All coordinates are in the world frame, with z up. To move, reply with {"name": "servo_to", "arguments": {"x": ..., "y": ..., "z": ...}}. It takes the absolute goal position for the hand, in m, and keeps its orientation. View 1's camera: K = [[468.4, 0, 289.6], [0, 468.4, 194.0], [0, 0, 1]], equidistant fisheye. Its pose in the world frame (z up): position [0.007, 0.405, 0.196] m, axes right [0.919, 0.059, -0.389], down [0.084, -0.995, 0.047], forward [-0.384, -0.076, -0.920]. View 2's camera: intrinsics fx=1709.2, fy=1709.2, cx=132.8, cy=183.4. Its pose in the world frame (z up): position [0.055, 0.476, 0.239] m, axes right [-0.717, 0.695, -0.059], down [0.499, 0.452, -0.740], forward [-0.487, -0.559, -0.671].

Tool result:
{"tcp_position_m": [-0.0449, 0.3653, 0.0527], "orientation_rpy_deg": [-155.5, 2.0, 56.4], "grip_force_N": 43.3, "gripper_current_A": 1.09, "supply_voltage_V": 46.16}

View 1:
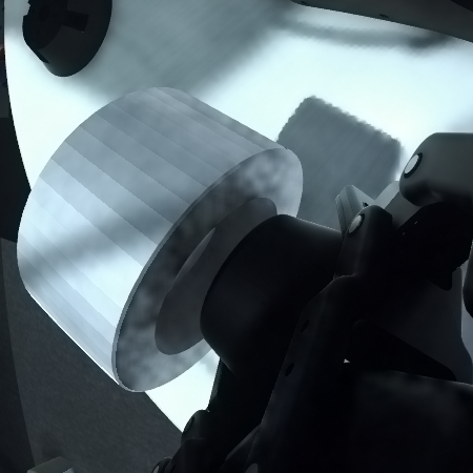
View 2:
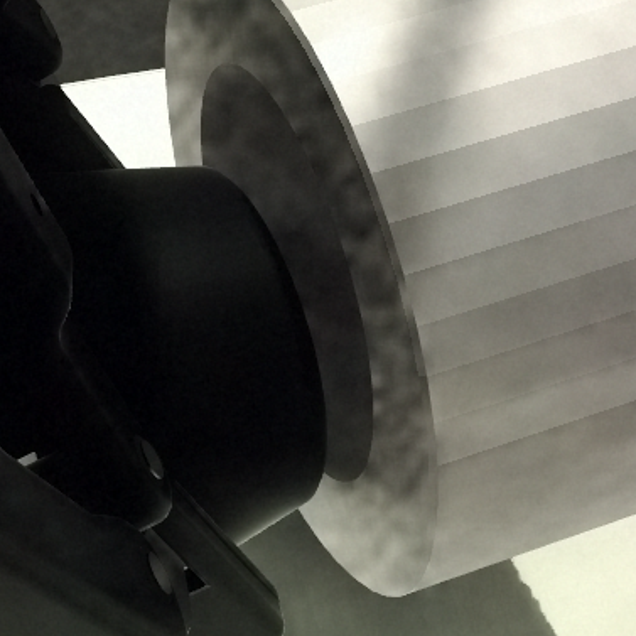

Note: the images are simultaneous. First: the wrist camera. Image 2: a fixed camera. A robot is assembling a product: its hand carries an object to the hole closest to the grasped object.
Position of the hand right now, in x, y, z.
[-0.0449, 0.3653, 0.0527]
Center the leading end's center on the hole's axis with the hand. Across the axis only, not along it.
{"name": "servo_to", "arguments": {"x": -0.0456, "y": 0.3637, "z": 0.0607}}
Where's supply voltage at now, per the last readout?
46.16 V
